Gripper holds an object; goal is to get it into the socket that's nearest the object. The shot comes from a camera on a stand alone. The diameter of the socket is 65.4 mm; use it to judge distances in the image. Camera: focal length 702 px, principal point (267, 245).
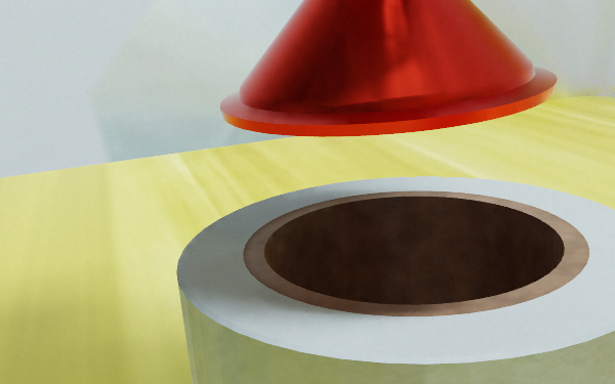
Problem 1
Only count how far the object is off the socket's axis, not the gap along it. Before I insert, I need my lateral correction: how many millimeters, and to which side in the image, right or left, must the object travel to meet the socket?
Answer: 4.9 mm, right
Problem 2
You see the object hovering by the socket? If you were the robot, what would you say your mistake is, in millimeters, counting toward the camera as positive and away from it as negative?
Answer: +8.3 mm
